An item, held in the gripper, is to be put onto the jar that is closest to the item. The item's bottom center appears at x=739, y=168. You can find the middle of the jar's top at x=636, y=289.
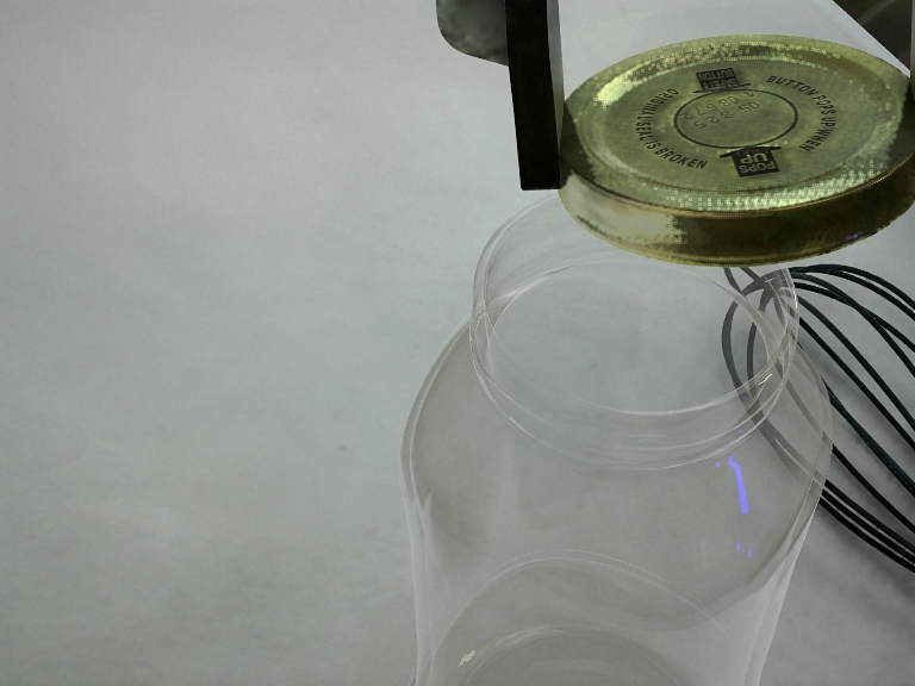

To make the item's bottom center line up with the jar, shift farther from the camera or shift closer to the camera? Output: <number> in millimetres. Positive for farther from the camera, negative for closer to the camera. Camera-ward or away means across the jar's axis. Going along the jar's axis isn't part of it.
-15.2

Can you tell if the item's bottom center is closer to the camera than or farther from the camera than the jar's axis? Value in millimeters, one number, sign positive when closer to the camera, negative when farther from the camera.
-15.2

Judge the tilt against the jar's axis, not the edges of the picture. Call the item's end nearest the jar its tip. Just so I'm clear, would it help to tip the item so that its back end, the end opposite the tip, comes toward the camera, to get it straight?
Yes

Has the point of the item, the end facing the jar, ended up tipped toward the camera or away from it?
Toward the camera

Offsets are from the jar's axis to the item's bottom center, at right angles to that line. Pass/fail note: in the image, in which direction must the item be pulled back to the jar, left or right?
Left

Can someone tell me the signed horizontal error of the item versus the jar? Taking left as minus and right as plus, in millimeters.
+15.0 mm
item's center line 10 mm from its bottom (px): x=737, y=118
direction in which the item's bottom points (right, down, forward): [0.12, 0.81, 0.57]
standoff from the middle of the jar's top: 19.1 mm
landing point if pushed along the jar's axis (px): x=726, y=242
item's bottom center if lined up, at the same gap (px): x=645, y=215
